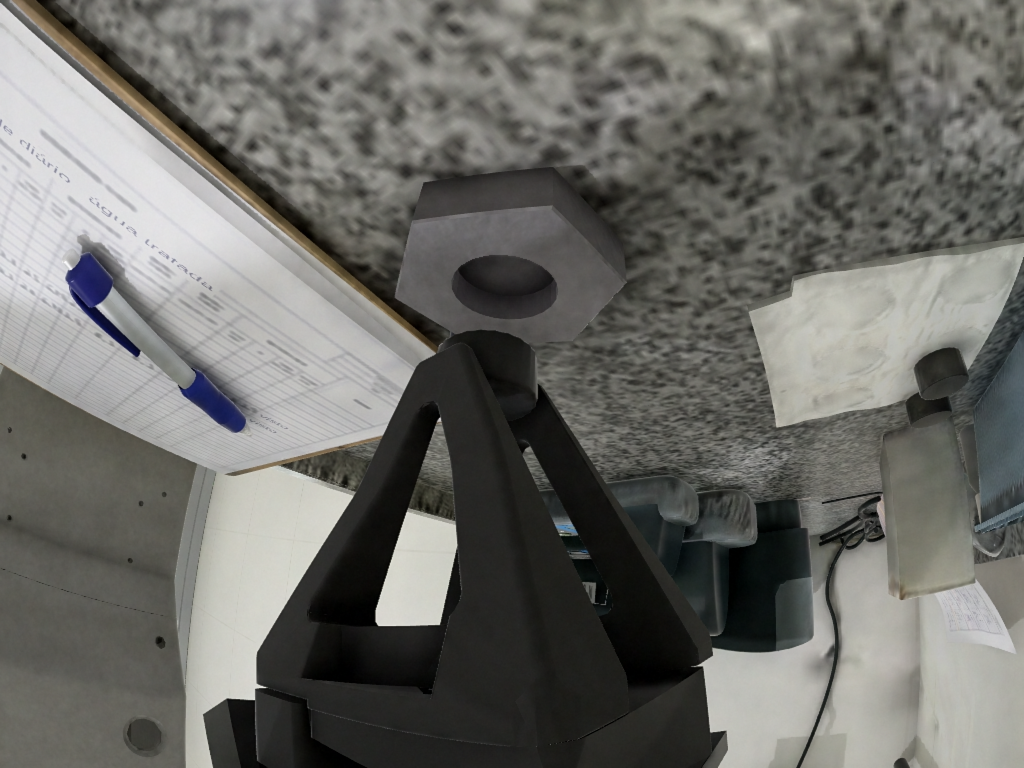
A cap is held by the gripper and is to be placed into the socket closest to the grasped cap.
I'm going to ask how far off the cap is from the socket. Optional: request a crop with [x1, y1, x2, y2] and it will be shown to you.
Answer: [370, 200, 600, 430]
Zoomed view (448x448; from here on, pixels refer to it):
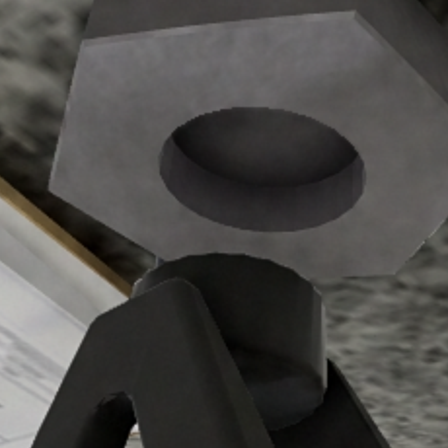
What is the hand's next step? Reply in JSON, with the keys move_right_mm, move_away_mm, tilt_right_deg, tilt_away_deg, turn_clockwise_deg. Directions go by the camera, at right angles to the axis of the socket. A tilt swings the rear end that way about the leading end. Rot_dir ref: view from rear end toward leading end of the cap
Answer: {"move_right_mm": 2.8, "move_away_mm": -8.0, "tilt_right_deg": -3, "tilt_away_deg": 3, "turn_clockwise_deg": 0}
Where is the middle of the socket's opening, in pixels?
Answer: (262, 175)
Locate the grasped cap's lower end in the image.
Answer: (227, 304)
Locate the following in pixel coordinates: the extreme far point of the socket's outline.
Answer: (255, 232)
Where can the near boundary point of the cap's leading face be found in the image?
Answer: (231, 247)
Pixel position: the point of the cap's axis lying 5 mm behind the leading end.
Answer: (225, 338)
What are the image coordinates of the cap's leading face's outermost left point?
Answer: (129, 299)
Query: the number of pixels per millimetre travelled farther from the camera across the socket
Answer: 4.7
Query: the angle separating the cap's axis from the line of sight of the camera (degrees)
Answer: 58°
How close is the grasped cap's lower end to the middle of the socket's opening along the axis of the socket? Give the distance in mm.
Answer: 15 mm
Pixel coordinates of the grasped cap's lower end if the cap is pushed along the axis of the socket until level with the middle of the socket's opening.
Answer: (237, 208)
